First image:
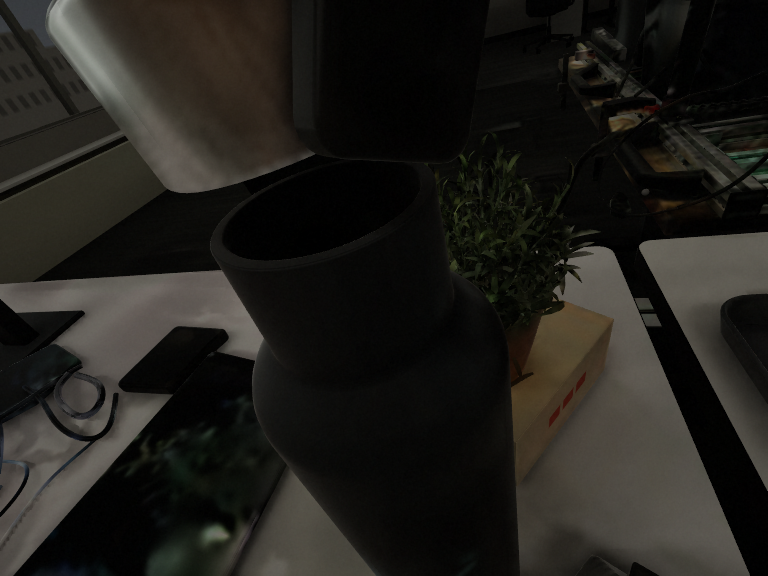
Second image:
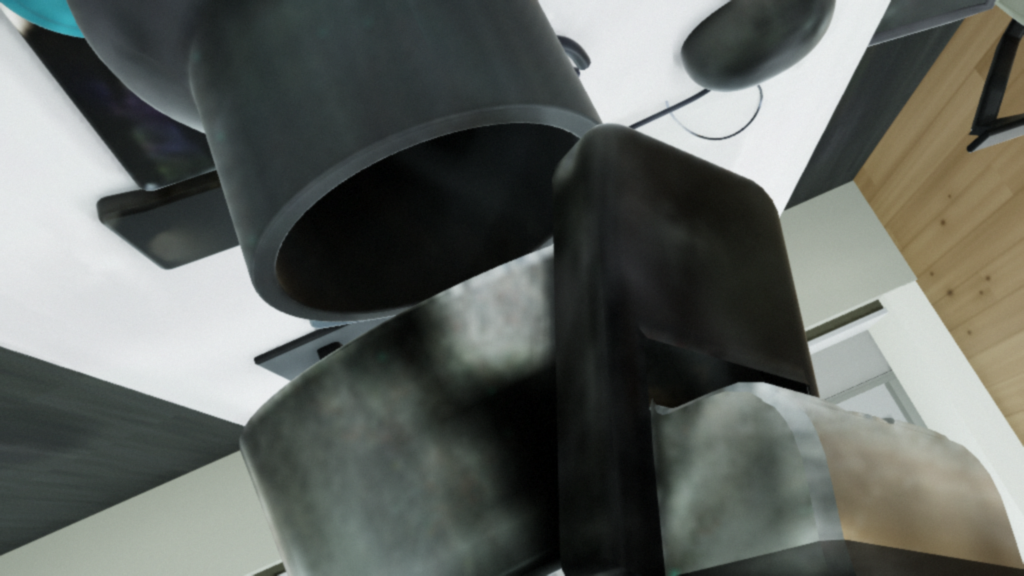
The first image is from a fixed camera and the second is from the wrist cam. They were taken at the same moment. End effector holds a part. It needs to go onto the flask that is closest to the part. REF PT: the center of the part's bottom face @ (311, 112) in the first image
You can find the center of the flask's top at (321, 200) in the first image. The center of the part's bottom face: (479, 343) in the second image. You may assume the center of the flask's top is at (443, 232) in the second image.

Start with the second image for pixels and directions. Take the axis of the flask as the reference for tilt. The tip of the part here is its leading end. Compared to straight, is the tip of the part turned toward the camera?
Yes
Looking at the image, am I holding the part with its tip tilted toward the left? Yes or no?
Yes
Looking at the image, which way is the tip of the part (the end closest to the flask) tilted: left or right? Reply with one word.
left
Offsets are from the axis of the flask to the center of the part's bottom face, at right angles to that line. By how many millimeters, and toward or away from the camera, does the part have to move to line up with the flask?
3.7 mm away from the camera.
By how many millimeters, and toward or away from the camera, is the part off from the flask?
3.7 mm toward the camera.
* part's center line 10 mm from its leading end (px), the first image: (283, 51)
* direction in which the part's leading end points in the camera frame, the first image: [0.34, 0.73, 0.59]
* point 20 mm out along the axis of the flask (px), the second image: (502, 372)
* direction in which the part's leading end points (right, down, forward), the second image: [-0.43, -0.87, 0.23]
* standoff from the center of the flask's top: 16.7 mm
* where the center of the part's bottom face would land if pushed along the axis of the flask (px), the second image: (429, 223)
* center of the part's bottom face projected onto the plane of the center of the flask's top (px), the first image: (338, 196)
